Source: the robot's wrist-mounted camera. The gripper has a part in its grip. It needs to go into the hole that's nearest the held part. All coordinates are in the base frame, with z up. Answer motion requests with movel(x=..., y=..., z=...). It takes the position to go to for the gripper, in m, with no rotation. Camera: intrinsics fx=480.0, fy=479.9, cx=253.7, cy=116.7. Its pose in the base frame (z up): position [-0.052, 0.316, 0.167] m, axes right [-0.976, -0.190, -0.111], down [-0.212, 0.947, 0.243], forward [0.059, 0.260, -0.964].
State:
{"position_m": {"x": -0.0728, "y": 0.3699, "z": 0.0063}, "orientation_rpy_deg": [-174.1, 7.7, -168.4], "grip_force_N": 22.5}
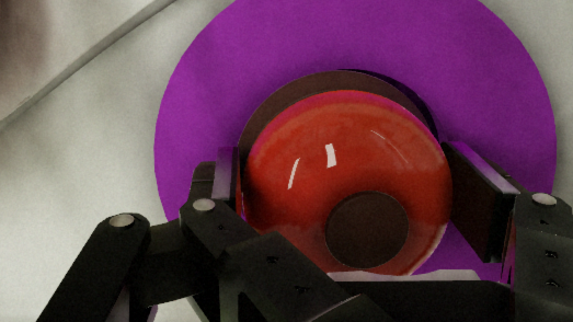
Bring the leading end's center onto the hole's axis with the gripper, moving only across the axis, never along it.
movel(x=-0.0777, y=0.3701, z=0.0063)
